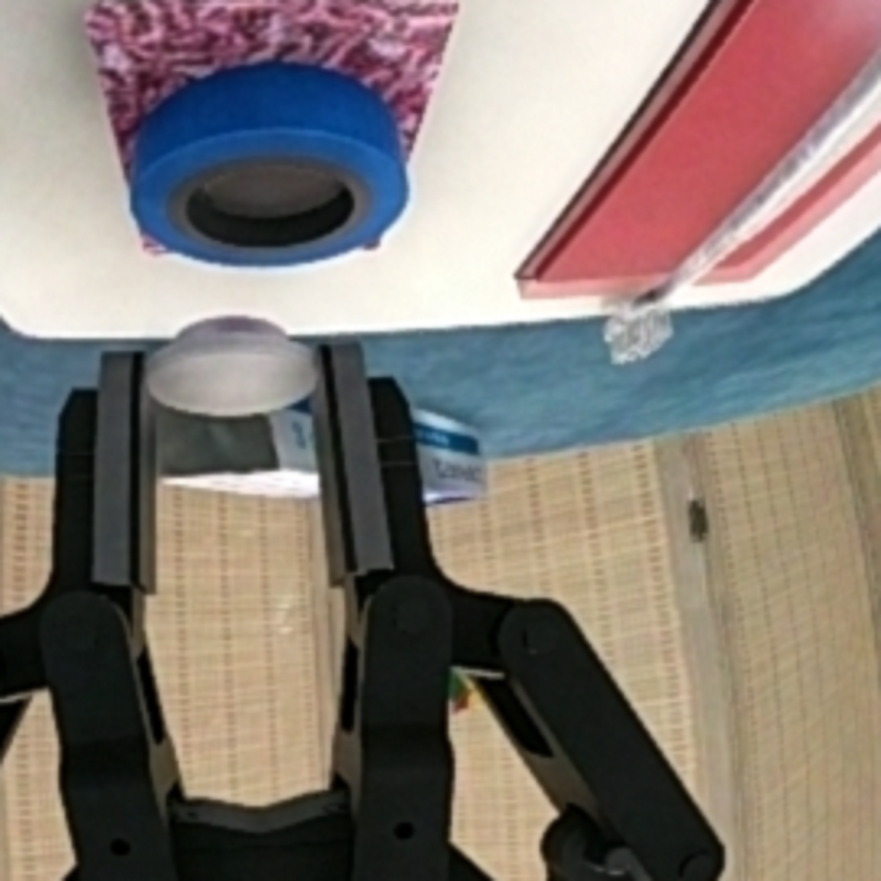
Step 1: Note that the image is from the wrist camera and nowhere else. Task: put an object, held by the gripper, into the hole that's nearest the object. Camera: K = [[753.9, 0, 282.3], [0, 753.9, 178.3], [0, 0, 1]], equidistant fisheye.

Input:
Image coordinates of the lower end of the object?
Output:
(230,341)
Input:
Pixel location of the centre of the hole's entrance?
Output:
(270,211)
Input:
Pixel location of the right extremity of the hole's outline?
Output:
(354,208)
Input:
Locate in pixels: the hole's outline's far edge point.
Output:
(269,248)
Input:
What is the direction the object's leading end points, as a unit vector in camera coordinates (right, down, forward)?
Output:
[-0.07, -0.80, 0.60]
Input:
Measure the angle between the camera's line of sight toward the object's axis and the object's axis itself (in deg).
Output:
65
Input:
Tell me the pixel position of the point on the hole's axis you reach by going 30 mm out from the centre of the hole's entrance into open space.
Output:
(278,373)
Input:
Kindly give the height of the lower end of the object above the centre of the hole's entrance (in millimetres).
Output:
22.8
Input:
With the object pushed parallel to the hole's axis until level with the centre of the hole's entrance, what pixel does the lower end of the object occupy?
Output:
(228,222)
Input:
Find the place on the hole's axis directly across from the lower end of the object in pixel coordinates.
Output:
(276,332)
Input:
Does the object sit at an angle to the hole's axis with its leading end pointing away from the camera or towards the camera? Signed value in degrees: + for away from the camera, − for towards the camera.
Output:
6
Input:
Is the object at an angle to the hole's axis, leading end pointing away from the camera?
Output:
yes
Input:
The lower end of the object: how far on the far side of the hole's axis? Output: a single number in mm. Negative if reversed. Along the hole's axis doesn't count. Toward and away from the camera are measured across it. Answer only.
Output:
3.8
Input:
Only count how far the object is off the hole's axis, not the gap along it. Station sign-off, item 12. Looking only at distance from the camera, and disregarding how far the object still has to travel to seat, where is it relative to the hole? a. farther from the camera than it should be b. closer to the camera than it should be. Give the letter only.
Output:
a
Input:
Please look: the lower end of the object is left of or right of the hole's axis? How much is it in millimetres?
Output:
7.7 mm left
